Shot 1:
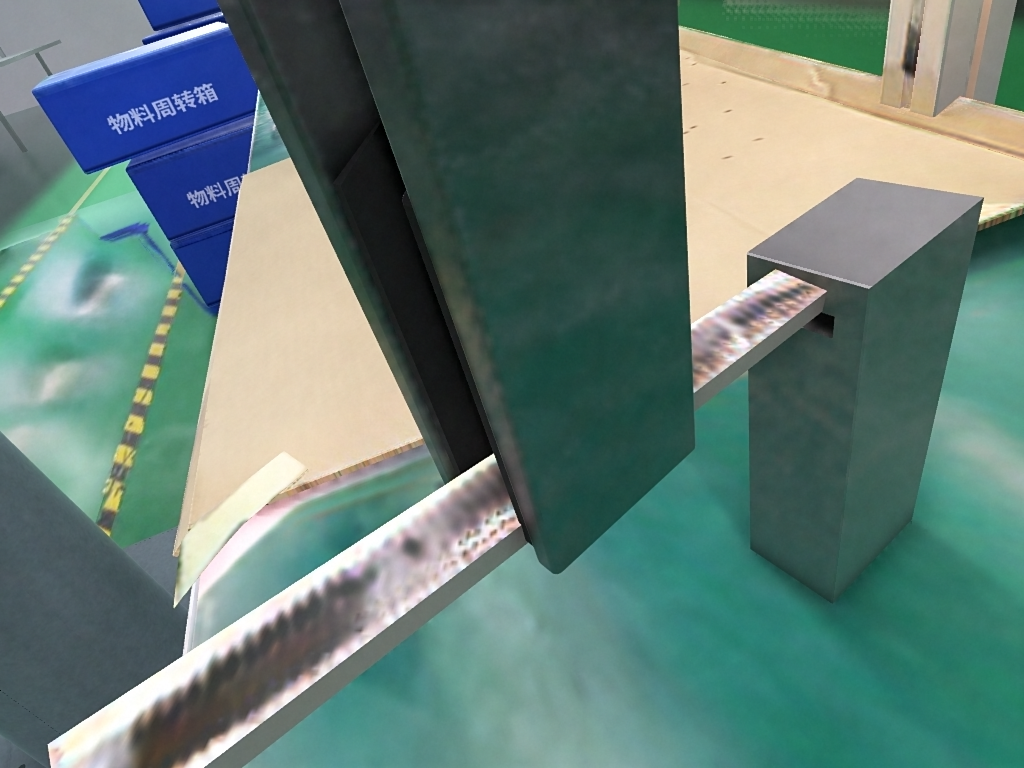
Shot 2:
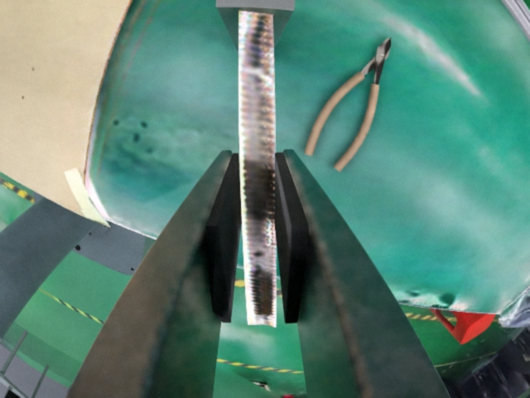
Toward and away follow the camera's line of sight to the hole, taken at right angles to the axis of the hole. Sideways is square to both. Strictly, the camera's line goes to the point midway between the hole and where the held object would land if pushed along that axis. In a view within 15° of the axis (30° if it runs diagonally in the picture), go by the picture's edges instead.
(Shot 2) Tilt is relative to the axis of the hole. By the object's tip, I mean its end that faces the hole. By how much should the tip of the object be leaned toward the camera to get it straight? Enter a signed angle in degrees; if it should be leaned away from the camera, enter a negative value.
6°

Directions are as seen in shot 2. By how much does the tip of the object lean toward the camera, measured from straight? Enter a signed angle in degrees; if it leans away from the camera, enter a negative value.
-6°

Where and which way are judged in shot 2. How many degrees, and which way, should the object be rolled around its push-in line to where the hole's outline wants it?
5° counterclockwise.

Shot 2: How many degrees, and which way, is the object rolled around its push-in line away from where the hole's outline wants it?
5° clockwise.

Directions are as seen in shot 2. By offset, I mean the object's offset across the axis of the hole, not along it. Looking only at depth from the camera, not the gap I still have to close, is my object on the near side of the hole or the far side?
It's on the near side.

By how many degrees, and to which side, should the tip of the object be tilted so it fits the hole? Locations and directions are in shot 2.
3° to the right

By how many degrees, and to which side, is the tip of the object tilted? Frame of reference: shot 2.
3° to the left

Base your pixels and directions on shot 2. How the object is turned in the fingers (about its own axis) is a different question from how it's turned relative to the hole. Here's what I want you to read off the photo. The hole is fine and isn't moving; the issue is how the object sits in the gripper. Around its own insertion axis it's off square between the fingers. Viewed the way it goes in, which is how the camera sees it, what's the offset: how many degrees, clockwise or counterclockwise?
6 degrees clockwise

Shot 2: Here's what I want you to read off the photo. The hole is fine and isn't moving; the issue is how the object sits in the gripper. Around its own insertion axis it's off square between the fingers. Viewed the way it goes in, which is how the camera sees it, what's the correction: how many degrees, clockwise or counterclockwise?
6 degrees counterclockwise
